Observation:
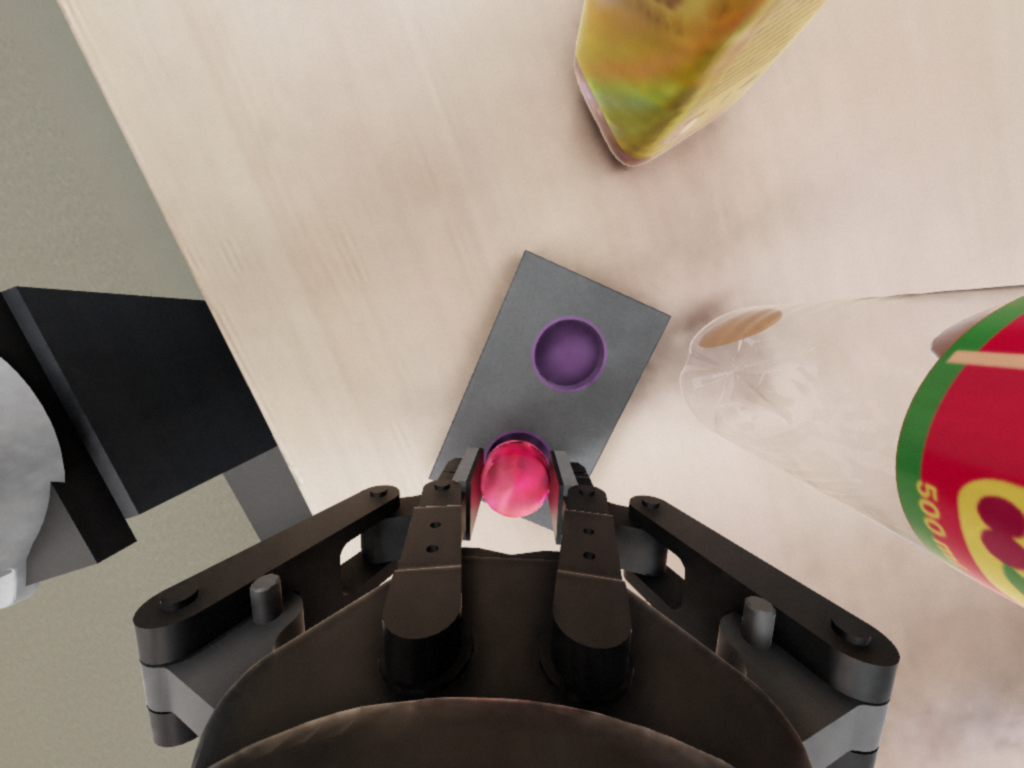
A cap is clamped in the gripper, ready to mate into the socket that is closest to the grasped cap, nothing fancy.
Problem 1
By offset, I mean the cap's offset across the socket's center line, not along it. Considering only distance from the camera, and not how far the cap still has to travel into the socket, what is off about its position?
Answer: It is too close to the camera

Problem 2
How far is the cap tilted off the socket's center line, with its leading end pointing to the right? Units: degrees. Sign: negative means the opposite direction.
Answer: 1

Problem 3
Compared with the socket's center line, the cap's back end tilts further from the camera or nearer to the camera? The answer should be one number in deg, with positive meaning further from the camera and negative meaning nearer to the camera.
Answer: -3

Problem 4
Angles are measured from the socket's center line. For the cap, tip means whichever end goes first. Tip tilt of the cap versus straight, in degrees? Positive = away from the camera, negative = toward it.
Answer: +3°

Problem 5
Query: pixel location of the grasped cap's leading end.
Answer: (516, 471)

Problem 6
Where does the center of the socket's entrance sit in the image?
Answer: (518, 464)

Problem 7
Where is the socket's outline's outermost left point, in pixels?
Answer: (484, 463)

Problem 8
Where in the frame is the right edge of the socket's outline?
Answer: (551, 465)

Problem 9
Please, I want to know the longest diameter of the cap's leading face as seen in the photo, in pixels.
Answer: 65 px

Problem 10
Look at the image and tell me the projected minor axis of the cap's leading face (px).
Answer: 63 px

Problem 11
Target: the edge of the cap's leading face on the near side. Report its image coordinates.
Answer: (517, 439)

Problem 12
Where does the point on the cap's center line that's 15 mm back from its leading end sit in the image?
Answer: (515, 484)

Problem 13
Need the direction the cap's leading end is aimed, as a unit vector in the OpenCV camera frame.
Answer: [0.04, -0.11, 0.99]

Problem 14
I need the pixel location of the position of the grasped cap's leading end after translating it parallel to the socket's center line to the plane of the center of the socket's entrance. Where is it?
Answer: (516, 460)

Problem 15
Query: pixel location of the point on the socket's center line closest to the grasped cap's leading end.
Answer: (517, 476)

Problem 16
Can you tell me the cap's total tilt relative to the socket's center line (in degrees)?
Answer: 4°
